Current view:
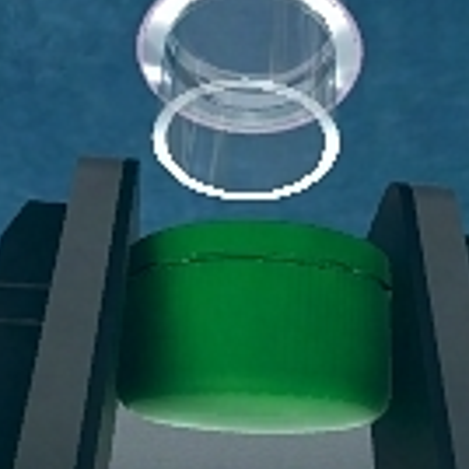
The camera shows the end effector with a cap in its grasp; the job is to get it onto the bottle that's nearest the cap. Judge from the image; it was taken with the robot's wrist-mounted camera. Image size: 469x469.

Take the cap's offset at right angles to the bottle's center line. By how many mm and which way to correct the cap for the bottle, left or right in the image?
2 mm left

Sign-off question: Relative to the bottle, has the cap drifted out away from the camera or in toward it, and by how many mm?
In toward the camera, 2 mm

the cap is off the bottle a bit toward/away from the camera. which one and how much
toward, 2 mm

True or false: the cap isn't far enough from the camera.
True

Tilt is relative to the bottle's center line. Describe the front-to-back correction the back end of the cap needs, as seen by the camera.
Leaning toward the camera

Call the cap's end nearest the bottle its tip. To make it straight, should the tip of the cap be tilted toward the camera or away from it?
The tip should be tilted 15.0° away from the camera.
